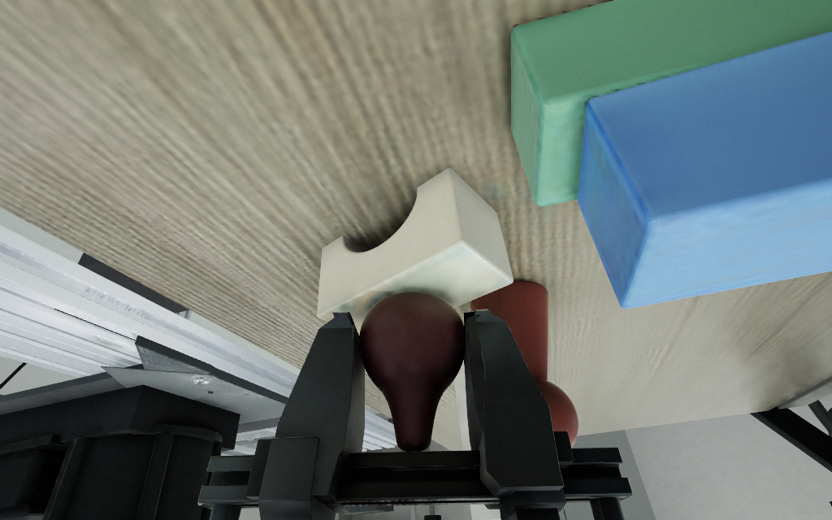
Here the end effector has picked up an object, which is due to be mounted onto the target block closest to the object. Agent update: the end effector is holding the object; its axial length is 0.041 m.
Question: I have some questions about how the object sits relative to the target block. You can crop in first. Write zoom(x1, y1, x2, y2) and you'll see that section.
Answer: zoom(220, 180, 550, 510)
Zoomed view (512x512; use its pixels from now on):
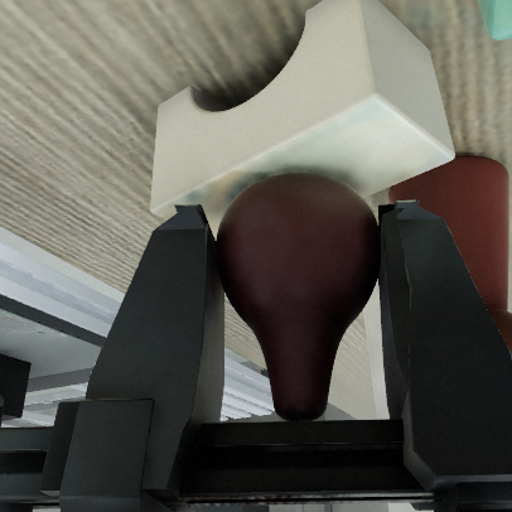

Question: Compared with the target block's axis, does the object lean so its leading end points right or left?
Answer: right

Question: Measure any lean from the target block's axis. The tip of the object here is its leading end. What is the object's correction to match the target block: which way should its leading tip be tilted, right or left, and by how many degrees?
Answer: Left, 3 degrees

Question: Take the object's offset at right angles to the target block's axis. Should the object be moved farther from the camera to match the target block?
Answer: No

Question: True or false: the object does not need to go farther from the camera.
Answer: True

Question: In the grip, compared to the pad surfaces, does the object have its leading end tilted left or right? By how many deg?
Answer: 0°

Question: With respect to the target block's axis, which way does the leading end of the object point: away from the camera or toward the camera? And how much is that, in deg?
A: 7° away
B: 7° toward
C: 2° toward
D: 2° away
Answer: A
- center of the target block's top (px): (297, 188)
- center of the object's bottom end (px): (298, 211)
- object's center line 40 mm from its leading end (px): (300, 415)
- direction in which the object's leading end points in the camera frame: [-0.01, -0.75, 0.66]
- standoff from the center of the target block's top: 3.9 mm
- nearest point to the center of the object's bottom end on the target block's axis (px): (298, 205)
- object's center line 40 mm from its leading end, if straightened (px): (313, 421)
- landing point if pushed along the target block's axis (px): (297, 195)
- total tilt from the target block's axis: 7°
